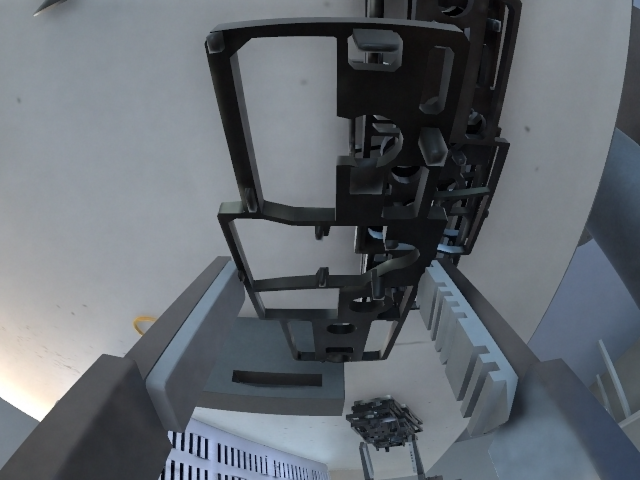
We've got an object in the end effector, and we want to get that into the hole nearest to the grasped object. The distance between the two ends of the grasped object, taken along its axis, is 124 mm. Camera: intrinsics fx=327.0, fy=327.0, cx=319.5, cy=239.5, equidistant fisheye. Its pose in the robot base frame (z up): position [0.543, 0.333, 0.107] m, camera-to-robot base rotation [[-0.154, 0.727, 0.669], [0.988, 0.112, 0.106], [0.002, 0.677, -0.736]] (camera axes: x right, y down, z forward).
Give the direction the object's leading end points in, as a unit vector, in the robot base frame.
[0.97, 0.18, -0.16]
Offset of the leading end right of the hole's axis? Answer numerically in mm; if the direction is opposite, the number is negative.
29
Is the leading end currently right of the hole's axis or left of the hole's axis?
right
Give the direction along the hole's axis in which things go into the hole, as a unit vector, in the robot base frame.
[0.99, 0.16, 0.00]
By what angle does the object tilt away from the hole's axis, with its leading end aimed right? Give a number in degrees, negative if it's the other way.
2
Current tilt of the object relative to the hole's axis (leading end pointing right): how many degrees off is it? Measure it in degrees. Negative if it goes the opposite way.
2
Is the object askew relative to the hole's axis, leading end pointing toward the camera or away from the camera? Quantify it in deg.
9° away
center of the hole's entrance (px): (276, 380)
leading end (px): (340, 359)
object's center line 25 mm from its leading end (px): (341, 337)
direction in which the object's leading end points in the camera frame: [0.03, 0.62, 0.78]
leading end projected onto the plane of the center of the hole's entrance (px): (338, 375)
